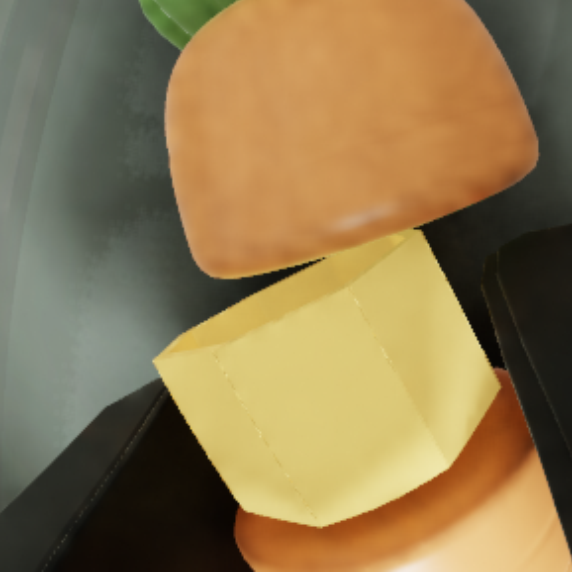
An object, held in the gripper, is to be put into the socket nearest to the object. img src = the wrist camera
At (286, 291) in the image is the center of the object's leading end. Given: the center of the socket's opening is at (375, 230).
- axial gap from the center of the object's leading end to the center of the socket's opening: 3.3 mm
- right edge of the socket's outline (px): (508, 179)
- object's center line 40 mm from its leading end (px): (442, 553)
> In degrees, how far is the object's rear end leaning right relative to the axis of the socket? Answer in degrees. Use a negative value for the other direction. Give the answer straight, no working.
+9.9
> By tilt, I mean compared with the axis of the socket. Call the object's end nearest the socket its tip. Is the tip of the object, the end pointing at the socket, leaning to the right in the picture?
No
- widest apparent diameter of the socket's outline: 303 px
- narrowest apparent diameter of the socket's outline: 13 px
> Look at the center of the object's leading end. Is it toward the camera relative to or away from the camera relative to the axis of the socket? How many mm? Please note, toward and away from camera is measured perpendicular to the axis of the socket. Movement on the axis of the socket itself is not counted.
away, 1.6 mm
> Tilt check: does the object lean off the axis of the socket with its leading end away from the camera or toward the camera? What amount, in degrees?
toward, 2.0°
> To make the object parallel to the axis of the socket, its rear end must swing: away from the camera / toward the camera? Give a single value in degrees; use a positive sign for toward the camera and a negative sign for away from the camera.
+2.0
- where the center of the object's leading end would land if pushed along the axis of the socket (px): (276, 261)
